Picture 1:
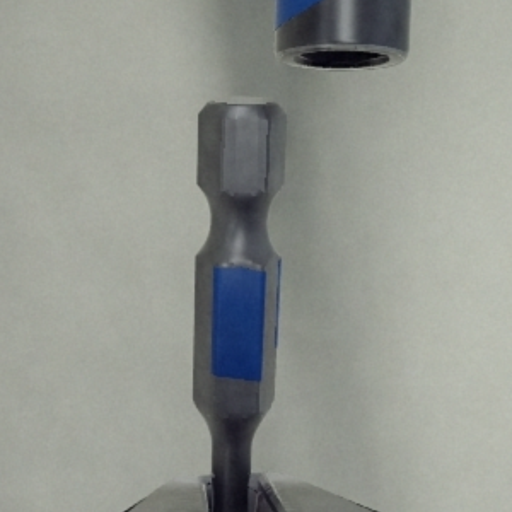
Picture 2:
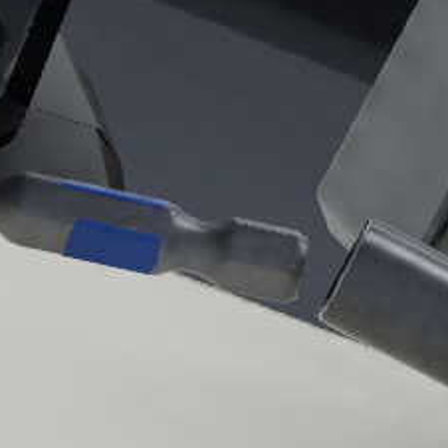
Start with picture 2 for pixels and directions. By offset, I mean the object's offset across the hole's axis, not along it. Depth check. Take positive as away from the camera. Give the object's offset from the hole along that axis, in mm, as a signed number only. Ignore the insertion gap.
+7.5
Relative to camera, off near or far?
Far
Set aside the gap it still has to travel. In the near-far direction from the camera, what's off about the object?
It's too far from the camera.
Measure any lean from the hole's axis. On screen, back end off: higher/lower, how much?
Lower, 15°
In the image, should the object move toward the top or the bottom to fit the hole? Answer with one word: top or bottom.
top
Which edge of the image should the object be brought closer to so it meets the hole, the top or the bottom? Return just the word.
top
